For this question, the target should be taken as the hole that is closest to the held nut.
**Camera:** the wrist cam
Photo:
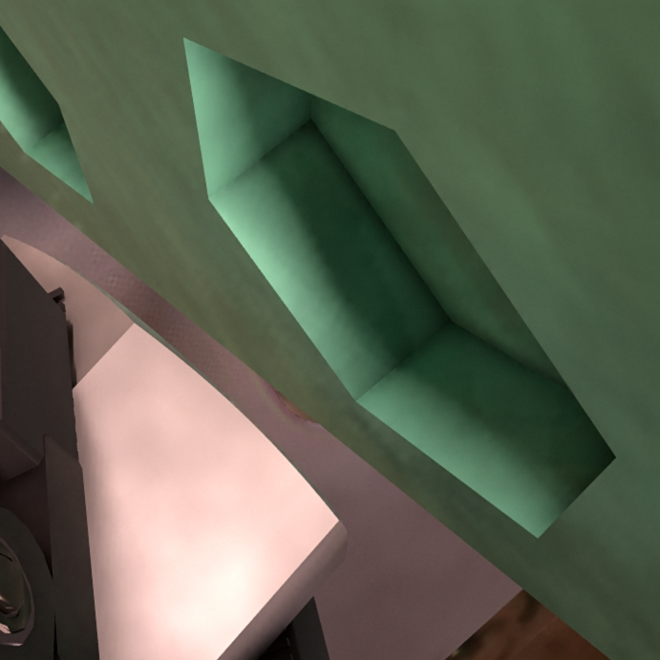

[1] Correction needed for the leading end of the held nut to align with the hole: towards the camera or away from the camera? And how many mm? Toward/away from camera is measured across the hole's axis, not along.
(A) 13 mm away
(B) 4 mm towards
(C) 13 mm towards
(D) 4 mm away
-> C

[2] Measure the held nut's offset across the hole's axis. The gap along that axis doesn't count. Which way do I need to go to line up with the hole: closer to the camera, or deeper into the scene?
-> Closer to the camera.

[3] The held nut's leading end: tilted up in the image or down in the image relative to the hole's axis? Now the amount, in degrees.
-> Up, 8°

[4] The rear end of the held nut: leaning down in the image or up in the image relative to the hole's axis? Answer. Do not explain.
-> Down

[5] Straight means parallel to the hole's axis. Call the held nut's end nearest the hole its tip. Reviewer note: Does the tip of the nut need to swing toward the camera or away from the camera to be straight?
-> The tip needs to swing 2° away from the camera.

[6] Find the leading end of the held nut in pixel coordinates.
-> (188, 396)

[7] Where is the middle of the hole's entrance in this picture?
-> (370, 301)

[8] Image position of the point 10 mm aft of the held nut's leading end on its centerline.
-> (102, 490)

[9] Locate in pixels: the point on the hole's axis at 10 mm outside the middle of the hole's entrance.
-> (260, 391)

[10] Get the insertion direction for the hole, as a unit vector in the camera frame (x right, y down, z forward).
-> [0.77, -0.62, 0.14]

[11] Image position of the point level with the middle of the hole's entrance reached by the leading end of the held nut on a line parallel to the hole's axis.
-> (304, 302)

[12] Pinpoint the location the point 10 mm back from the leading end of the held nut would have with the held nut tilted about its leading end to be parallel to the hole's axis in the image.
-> (90, 476)

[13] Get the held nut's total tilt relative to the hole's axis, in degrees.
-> 9°
